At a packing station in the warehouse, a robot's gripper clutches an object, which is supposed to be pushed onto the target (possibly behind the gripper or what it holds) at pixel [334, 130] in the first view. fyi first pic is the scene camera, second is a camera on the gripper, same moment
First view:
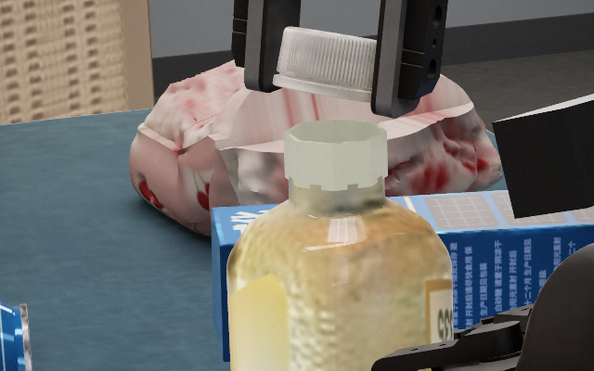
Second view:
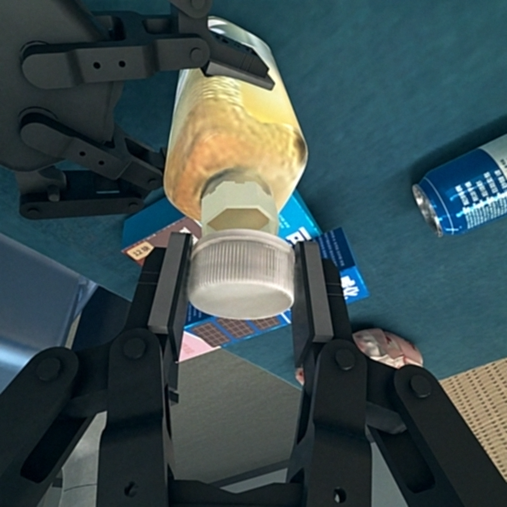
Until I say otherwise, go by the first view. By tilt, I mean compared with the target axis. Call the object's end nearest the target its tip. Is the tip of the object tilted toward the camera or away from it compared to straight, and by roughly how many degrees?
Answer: Toward the camera, 11°
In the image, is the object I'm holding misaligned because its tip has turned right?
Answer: No
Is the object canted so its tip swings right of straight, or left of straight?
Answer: Left
